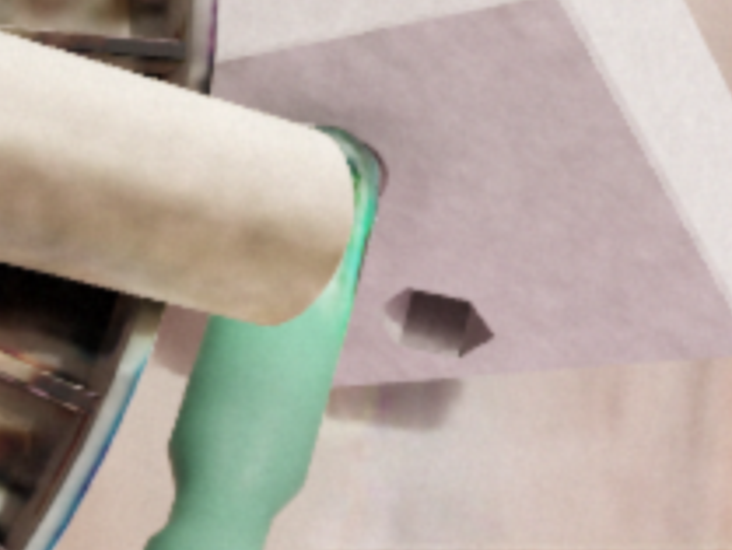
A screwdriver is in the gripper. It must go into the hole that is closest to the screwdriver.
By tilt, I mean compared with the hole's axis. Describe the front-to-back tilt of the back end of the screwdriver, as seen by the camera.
Leaning toward the camera
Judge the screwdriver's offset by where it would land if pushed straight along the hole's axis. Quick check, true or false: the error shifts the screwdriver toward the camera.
True
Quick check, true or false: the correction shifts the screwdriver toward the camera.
False
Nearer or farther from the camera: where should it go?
farther
